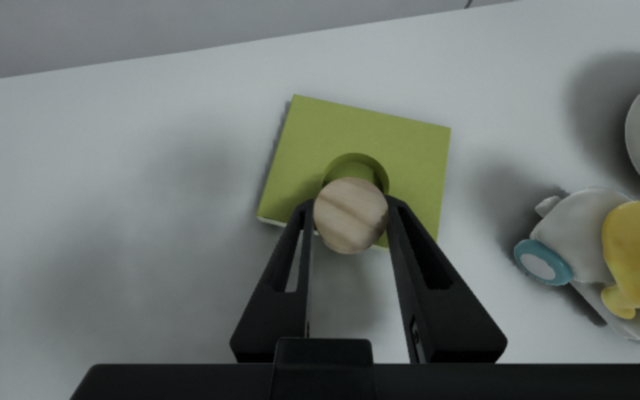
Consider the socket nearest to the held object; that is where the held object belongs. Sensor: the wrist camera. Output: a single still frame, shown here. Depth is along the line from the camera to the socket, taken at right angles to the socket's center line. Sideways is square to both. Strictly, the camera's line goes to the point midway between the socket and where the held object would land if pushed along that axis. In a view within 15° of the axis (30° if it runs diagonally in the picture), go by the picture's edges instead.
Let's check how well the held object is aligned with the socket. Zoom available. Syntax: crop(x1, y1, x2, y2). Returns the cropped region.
crop(260, 120, 520, 380)
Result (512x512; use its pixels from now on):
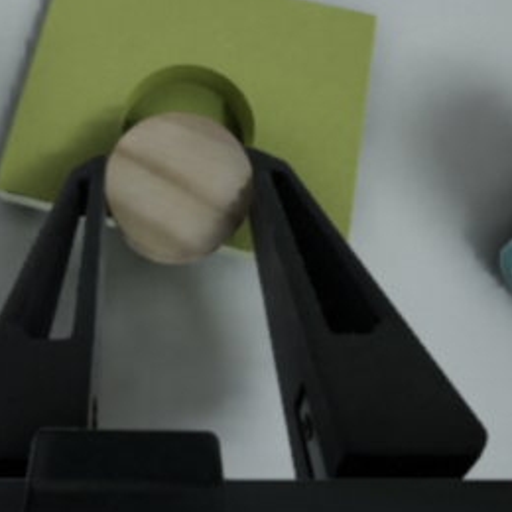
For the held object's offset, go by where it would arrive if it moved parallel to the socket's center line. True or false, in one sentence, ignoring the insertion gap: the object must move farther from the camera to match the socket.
True, it must move farther from the camera.
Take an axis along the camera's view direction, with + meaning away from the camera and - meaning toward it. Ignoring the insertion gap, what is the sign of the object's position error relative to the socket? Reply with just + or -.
-
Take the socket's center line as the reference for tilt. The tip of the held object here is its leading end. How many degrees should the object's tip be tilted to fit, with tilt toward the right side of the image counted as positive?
-3°
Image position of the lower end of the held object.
(173, 200)
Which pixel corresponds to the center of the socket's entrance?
(188, 125)
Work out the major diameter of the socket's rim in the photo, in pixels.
134
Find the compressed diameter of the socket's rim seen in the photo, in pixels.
125
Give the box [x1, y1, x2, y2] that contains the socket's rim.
[121, 64, 254, 190]
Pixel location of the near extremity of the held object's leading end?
(146, 257)
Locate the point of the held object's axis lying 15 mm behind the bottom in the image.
(176, 187)
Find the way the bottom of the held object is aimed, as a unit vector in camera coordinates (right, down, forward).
[0.05, 0.27, 0.96]
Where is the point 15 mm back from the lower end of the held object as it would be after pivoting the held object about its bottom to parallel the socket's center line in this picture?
(181, 188)
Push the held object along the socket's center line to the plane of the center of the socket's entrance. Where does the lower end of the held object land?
(170, 205)
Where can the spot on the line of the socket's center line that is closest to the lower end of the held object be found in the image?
(191, 117)
